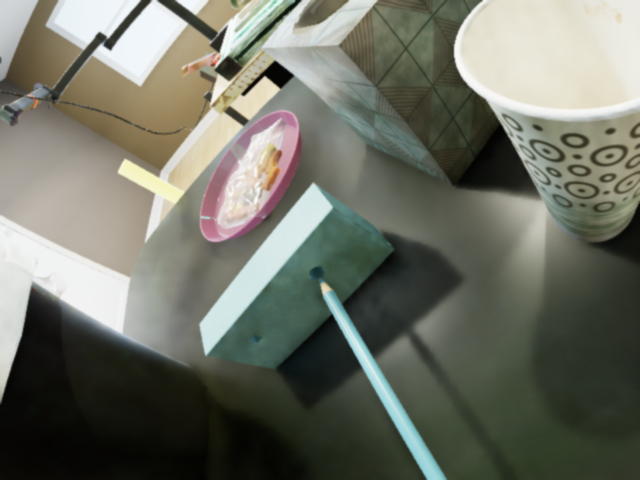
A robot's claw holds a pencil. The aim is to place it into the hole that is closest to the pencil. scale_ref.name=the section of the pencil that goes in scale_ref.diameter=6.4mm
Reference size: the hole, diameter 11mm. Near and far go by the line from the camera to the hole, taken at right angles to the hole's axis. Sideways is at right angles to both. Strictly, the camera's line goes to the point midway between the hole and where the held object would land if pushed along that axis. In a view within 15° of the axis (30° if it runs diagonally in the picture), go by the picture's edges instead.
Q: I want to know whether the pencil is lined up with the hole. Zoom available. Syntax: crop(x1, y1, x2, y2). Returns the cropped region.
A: crop(260, 230, 360, 330)
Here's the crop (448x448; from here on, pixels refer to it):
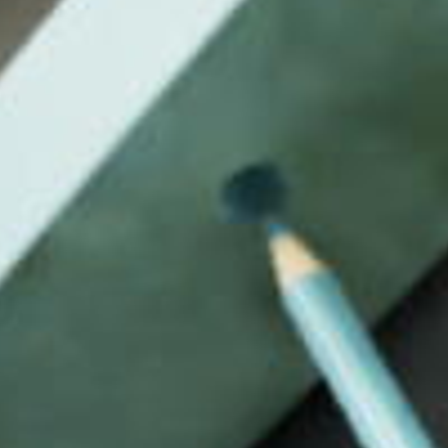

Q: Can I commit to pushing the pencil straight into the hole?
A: Not yet. Shift the pencil 2.8 mm farther from the camera. Then guide it straight in.

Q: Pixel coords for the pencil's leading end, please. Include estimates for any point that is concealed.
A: (267, 217)

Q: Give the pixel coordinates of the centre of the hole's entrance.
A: (254, 193)

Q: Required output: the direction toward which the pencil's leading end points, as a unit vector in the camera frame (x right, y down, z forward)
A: [-0.37, -0.58, 0.73]

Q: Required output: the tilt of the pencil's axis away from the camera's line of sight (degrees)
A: 49

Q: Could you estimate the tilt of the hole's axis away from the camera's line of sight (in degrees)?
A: 48

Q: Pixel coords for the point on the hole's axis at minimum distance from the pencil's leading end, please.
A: (274, 228)

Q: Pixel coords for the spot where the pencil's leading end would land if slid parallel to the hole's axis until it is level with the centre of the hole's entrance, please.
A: (247, 181)
